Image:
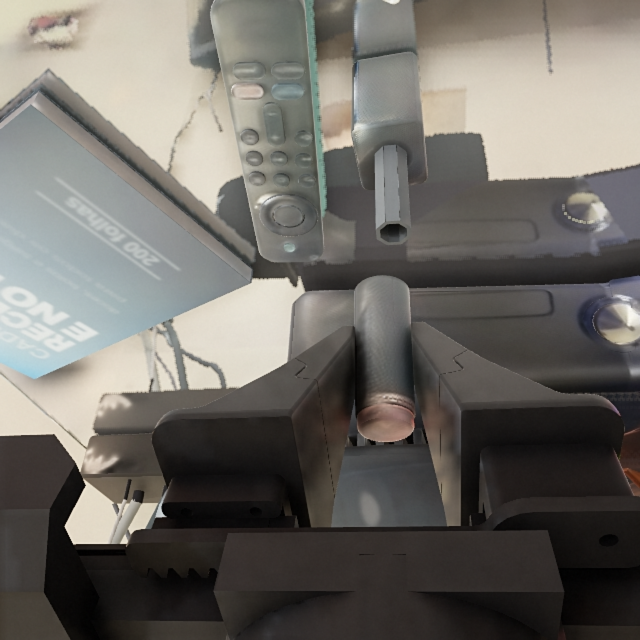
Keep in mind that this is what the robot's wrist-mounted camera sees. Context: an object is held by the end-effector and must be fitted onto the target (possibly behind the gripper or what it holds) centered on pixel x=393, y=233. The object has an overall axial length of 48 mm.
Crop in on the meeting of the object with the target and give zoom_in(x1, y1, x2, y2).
zoom_in(190, 100, 520, 430)
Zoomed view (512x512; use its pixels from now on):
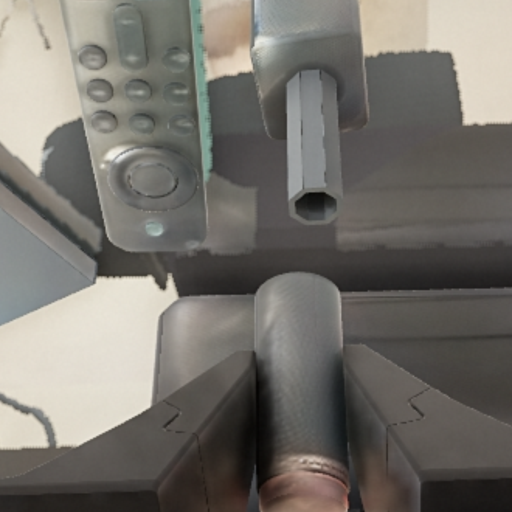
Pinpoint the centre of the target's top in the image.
[315, 206]
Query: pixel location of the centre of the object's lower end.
[297, 299]
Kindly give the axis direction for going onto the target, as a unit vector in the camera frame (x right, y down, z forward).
[0.04, -0.82, 0.58]
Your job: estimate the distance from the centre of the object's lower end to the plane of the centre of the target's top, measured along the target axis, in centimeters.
3.16 cm
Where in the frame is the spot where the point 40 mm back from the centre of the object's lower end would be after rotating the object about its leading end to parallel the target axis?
[301, 478]
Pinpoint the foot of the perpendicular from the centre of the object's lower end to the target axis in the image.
[320, 319]
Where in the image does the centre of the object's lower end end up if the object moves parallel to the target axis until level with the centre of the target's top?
[295, 185]
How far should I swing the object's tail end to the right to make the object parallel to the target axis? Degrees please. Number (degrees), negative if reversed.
0
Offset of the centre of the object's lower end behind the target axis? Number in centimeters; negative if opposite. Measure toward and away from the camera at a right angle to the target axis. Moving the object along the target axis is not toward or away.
-0.69
